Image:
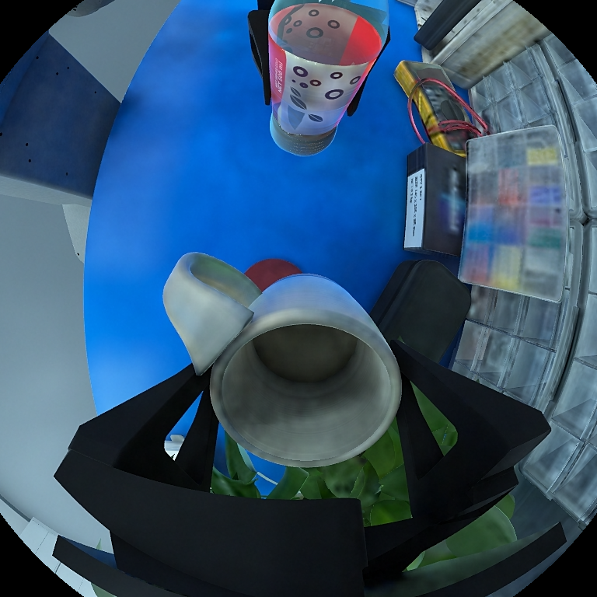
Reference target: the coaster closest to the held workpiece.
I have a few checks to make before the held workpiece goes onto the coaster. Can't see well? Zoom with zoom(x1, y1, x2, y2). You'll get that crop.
zoom(180, 210, 430, 460)
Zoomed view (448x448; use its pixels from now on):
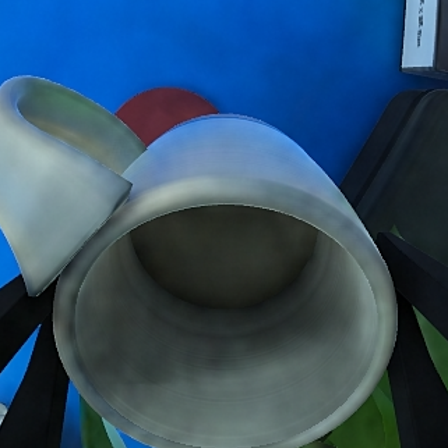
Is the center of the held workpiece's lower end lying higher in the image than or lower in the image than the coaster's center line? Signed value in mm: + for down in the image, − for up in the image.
7
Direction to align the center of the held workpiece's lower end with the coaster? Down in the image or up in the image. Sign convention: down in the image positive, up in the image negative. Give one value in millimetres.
-7
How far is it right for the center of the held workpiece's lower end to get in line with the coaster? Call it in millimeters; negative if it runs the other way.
-23
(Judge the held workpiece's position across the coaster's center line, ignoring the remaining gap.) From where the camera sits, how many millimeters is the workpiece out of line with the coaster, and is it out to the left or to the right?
23 mm, to the right
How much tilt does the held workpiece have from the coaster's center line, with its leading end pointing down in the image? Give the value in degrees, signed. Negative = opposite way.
-1.2
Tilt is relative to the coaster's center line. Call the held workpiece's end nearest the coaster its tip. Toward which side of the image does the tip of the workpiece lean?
Right
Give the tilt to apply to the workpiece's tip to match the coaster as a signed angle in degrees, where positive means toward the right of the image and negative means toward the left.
-6.0°
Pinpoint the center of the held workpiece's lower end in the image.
[223, 210]
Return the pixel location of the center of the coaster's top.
[167, 153]
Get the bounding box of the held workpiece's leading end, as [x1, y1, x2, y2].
[127, 113, 319, 297]
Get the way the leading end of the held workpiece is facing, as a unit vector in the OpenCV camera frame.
[0.00, -0.18, 0.98]
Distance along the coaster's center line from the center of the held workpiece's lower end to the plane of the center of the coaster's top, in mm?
Unclear when looking along the axis: roughly 99 to 130 mm. A look from the side would help.
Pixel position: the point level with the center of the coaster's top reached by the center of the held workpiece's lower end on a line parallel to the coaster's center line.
[201, 162]
